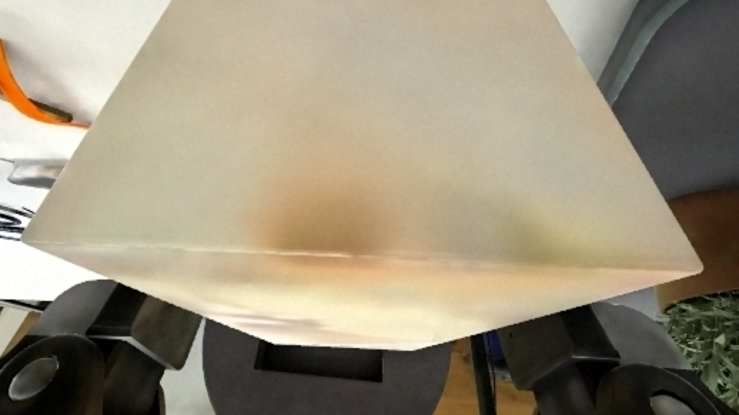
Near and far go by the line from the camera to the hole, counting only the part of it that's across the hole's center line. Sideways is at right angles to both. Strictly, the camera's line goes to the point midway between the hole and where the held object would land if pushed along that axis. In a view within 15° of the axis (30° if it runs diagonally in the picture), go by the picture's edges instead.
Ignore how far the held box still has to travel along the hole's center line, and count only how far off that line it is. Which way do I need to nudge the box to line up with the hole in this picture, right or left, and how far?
Left, 18 mm
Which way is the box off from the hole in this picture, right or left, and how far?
Right, 18 mm
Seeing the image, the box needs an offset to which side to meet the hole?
The left
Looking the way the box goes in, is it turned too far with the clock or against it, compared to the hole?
Against it
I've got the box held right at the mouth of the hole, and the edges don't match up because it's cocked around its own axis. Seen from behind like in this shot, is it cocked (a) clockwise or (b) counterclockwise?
b
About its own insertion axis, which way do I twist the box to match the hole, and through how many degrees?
Clockwise, through 3 degrees.
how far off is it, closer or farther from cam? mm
farther, 3 mm
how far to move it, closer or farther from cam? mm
closer, 3 mm
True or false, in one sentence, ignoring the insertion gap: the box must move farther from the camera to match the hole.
False, it must not move farther from the camera.
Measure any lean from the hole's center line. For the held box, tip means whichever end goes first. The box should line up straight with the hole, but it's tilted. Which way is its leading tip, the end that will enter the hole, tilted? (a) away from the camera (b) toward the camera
a
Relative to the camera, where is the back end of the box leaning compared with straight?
Toward the camera
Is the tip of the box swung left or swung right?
It's swung left.
